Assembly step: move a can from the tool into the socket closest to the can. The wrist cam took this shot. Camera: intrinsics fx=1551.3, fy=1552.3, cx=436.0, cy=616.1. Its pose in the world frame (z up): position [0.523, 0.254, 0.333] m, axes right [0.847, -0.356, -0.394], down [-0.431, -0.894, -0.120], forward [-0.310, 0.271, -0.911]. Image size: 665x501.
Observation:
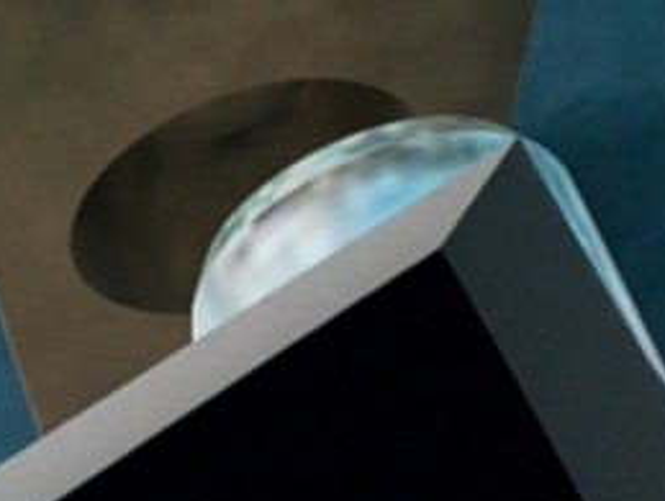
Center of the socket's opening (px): (253, 207)
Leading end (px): (367, 232)
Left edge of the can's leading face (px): (202, 304)
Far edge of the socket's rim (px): (291, 290)
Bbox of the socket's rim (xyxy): [70, 78, 425, 314]
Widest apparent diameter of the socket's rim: 374 px
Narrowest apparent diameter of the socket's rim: 207 px
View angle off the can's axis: 61.3°

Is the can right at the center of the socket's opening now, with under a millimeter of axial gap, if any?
No
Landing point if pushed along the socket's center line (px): (318, 113)

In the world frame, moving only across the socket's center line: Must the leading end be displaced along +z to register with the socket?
No

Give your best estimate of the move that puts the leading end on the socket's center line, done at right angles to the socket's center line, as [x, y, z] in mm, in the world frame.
[-17.9, 0.0, -10.9]

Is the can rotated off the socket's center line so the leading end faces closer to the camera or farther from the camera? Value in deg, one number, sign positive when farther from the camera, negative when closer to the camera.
-0.8

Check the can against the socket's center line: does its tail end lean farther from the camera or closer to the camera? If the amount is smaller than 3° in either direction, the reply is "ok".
ok

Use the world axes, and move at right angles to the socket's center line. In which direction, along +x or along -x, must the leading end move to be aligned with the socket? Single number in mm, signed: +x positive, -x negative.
-17.9

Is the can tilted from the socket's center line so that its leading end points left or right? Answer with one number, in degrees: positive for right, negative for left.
-1.3

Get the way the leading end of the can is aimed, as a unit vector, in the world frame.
[-0.02, 1.00, 0.02]

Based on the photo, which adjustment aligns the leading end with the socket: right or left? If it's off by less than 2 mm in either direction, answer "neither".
Left

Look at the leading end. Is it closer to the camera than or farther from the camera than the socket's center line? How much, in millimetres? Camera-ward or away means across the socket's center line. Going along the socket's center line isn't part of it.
15.8 mm closer

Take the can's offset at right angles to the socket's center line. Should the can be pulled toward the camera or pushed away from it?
pushed
